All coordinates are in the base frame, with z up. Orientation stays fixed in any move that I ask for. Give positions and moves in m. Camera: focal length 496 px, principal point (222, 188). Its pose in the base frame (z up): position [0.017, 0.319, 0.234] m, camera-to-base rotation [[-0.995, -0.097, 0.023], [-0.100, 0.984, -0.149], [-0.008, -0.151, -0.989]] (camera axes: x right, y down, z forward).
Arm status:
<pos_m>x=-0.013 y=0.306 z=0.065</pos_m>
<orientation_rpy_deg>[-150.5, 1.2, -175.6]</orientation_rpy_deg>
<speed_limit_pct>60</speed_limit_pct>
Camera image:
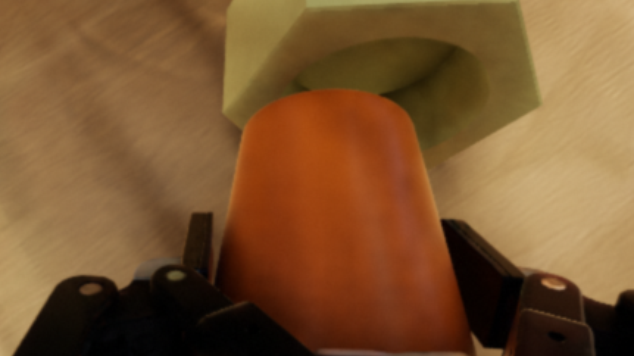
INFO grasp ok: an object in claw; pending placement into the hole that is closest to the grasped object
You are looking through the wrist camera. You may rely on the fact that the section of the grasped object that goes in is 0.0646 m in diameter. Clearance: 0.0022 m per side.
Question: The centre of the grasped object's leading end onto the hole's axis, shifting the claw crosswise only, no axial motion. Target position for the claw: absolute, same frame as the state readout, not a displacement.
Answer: x=-0.031 y=0.304 z=0.069
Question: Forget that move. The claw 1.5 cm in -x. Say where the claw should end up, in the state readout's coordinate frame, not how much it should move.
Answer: x=-0.028 y=0.306 z=0.065
